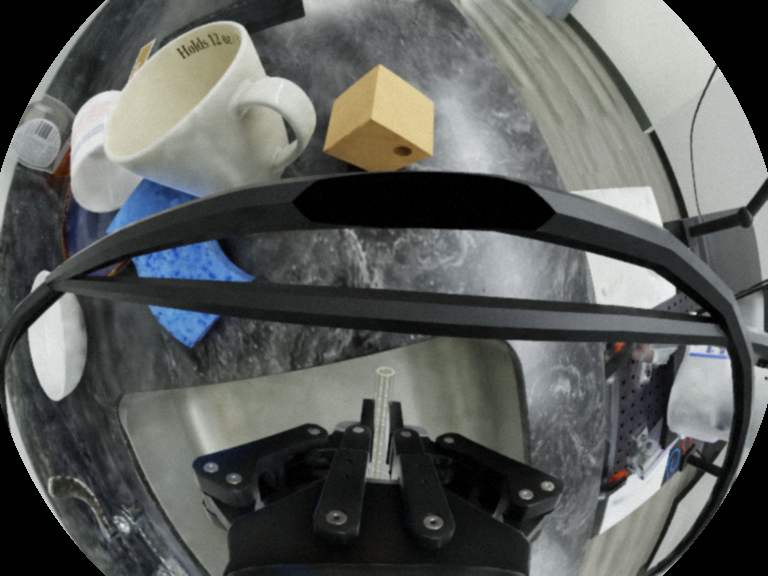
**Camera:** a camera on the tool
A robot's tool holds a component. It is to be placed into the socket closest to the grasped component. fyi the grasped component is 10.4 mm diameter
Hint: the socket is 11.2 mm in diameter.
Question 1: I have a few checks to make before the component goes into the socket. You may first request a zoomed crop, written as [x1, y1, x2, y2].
[90, 40, 490, 440]
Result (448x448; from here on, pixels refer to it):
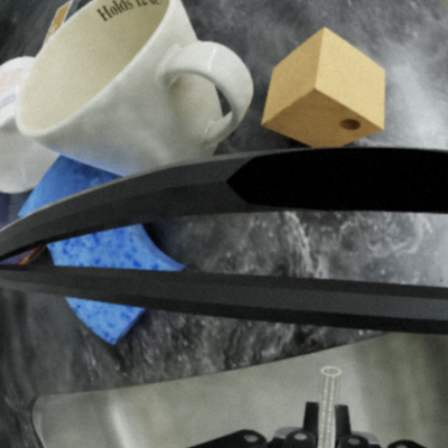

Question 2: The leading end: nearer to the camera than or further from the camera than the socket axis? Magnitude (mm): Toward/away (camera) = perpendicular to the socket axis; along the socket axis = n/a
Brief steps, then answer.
Leading end at [330, 370], socket at [350, 124]
Gap along the axis ≈ 124.8 mm
Pushed straight in, it lands at [350, 128]
Its miss has a component of 4.0 px further from the camera
Scale that way ≈ 0.96 px/mm
Offset = 4.0 / 0.96 = 4.2 mm
Answer: 4.2 mm further

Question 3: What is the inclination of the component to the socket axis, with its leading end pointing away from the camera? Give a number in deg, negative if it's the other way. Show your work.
If it were straight, the component would be seen about 104° from end-on
It's seen about 118° from end-on
Its tail end leans 118 - 104 = 14° further from the camera, so its leading end points nearer to the camera
Answer: -14

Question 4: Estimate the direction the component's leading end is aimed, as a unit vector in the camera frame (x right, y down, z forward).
[0.08, -0.98, -0.18]

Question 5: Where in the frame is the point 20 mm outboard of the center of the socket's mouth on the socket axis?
[347, 157]
